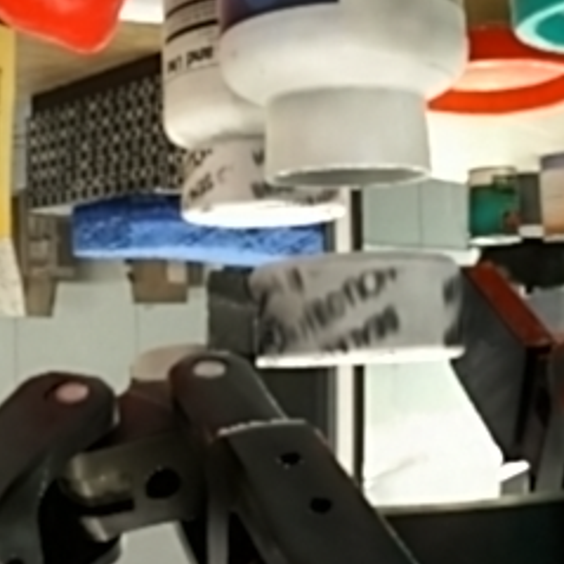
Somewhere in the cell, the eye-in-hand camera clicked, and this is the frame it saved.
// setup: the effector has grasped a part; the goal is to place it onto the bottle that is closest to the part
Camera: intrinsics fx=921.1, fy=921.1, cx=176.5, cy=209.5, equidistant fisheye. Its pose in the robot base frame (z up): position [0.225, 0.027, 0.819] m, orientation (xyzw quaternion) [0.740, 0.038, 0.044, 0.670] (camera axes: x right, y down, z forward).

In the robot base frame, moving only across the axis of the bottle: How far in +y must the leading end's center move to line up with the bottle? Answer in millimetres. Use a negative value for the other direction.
+1.6
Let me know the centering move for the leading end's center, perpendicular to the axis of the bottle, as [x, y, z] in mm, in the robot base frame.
[-1.0, 1.6, 0.0]
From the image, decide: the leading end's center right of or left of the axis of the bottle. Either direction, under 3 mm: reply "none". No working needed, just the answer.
none
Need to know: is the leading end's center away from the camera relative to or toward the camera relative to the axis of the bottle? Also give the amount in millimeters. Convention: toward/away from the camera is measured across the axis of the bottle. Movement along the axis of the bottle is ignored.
Can't tell exactly from this view: somewhere between 11.0 mm toward and 4.0 mm away. A closer look or another angle would help.
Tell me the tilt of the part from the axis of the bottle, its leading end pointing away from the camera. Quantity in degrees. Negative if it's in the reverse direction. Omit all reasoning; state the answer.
+5
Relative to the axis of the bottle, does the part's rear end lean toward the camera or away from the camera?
toward
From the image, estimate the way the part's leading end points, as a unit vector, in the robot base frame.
[0.00, -0.08, -1.00]
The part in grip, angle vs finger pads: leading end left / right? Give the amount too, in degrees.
0°
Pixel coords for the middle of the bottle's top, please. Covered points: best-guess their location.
(349, 178)
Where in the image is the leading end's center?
(354, 263)
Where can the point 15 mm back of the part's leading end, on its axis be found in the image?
(357, 346)
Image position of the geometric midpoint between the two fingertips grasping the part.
(349, 309)
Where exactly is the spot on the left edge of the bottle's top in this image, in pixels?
(264, 181)
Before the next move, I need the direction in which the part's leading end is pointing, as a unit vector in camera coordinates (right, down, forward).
[-0.02, -0.98, 0.18]
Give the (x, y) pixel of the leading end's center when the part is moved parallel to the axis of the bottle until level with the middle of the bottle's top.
(351, 179)
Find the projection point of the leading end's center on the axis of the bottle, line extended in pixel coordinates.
(351, 263)
